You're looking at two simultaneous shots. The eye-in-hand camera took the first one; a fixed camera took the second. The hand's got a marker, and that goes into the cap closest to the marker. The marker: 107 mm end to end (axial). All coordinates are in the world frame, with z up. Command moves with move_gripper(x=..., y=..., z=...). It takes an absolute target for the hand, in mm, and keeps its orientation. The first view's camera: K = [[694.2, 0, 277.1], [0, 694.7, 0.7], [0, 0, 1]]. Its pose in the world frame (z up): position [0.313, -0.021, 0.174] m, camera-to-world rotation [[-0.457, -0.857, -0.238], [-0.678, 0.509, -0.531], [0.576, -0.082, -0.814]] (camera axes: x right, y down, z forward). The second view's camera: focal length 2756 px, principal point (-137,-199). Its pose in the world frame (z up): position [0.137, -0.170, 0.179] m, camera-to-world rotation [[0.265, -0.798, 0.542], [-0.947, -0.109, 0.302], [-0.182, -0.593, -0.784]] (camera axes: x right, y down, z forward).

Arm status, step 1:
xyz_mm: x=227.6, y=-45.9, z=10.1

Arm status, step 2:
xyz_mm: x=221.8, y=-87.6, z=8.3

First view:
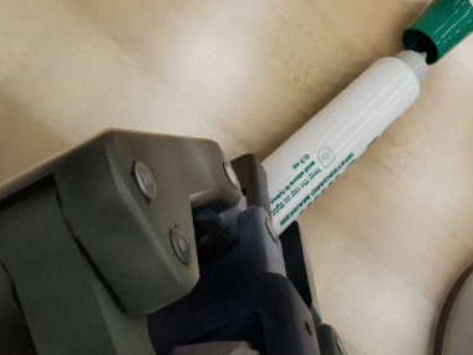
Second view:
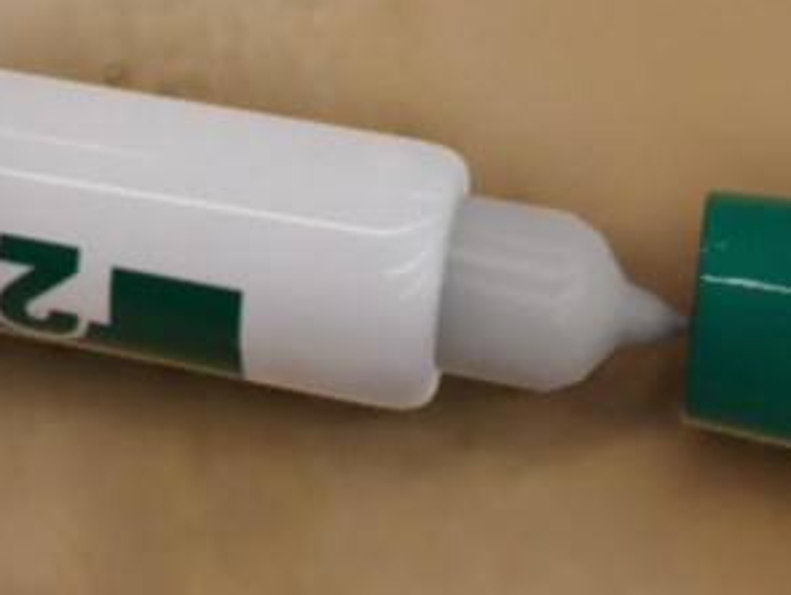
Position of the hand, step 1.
x=227.6, y=-45.9, z=10.1
